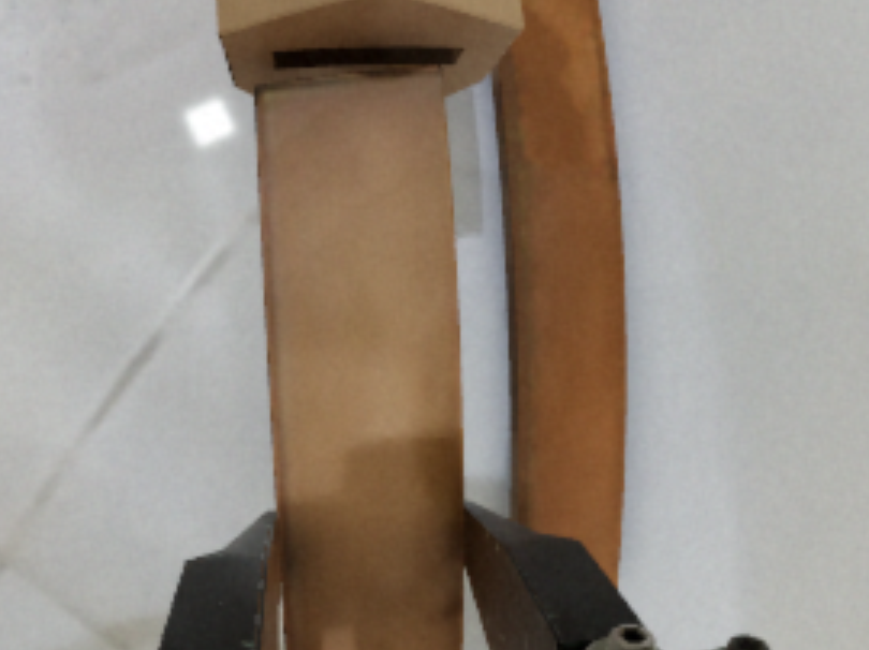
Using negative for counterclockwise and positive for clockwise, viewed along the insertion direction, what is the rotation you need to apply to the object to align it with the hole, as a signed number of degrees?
+8.9°
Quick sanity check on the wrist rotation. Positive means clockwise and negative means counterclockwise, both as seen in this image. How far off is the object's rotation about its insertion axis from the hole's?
-8.9°
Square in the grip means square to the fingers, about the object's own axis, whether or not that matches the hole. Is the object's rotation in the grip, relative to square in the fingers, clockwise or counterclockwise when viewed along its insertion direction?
Counterclockwise
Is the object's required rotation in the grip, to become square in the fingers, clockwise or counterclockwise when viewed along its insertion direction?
Clockwise
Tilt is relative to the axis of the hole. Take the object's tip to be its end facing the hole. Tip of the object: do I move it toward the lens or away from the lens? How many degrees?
Toward the lens, 3.0°
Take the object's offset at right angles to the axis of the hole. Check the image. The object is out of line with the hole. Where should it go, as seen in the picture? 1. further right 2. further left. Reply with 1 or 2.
1
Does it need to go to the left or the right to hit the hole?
right
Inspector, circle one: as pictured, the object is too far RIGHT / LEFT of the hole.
Left
